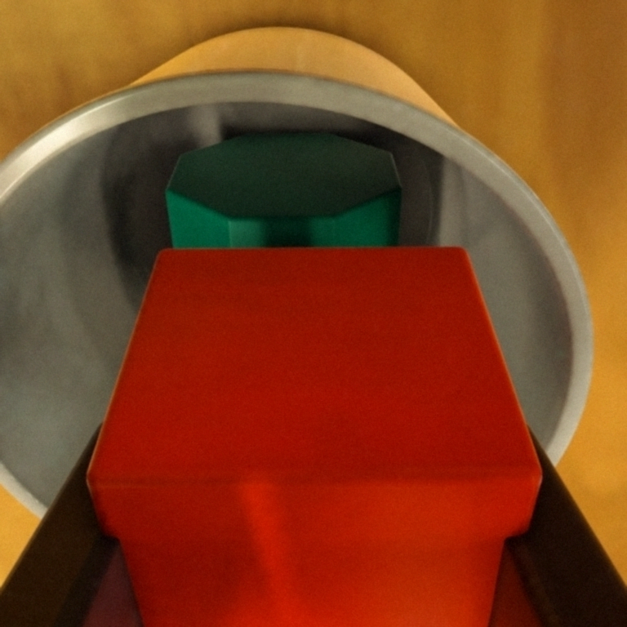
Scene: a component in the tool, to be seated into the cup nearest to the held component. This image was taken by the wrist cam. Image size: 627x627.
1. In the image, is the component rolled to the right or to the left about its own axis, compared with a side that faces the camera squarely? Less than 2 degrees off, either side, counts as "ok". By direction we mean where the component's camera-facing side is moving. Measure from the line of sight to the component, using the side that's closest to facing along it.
ok

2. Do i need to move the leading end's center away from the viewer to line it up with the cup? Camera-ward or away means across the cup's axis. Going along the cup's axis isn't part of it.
yes

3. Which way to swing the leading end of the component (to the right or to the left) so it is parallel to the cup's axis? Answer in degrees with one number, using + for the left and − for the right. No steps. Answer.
-1

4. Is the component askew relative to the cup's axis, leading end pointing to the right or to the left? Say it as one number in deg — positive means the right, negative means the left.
-1

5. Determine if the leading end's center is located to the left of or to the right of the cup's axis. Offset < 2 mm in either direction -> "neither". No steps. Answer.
right

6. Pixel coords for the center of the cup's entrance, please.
[264, 404]

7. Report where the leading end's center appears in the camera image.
[313, 345]

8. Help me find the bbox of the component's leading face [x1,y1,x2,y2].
[158, 242, 466, 430]

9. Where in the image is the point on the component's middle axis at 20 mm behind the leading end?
[313, 469]

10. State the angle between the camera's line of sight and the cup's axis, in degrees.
42

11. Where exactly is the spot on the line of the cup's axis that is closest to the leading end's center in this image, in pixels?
[262, 418]

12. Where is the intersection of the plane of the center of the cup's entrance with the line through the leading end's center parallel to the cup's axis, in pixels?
[313, 332]

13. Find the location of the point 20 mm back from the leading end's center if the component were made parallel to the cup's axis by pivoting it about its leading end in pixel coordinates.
[310, 468]
